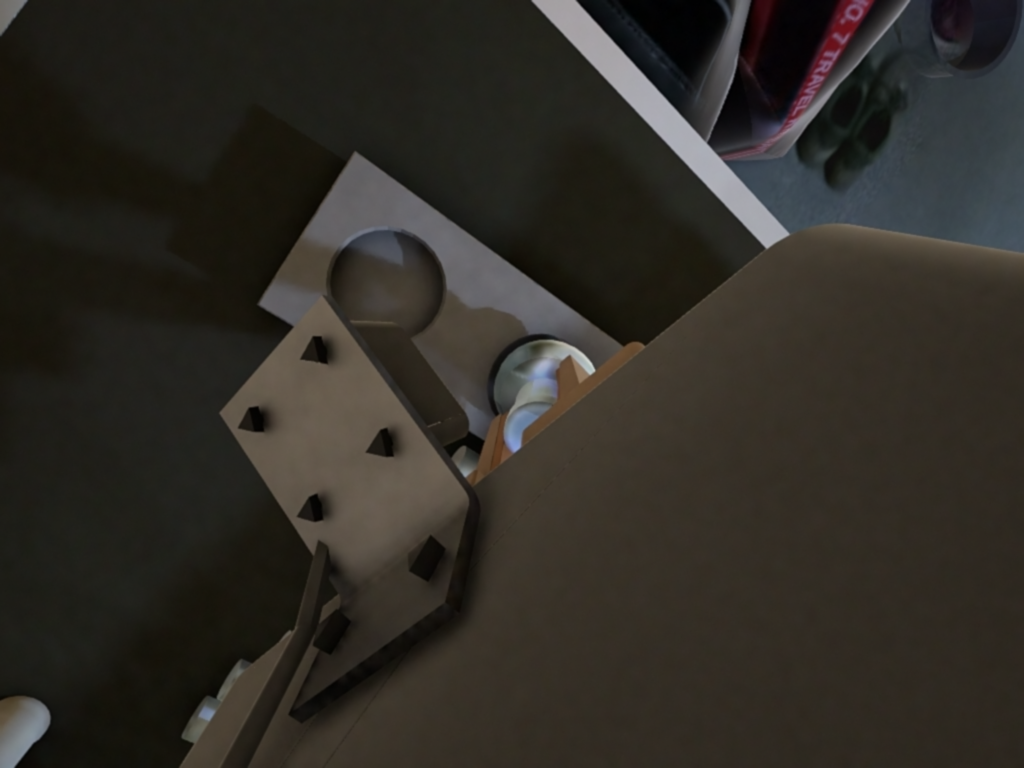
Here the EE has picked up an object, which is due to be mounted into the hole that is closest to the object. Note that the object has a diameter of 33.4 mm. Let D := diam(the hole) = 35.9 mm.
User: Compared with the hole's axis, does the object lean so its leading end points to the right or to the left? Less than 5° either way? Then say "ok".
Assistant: right

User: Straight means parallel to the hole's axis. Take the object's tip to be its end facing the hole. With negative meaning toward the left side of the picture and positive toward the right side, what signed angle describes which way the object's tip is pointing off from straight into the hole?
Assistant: +19°

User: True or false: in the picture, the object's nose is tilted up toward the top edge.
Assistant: True

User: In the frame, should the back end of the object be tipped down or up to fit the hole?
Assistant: up

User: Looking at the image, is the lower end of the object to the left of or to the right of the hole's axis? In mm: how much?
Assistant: 0 mm

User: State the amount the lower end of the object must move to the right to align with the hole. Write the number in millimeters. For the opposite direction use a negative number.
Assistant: 0

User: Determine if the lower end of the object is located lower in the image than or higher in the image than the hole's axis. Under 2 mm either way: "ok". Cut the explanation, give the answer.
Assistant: ok

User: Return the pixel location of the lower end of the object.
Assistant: (546, 389)

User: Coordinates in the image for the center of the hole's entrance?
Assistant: (539, 386)

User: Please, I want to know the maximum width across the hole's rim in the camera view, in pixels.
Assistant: 106

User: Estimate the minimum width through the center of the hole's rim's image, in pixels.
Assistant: 100

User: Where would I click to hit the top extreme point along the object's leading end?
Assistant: (547, 339)

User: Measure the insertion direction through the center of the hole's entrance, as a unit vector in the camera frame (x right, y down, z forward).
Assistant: [-0.22, -0.18, 0.96]

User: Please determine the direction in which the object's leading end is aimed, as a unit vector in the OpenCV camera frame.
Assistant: [0.12, -0.35, 0.93]

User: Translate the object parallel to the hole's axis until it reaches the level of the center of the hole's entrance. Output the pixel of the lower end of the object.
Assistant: (539, 385)

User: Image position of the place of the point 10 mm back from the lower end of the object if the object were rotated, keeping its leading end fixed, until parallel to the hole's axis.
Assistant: (556, 396)
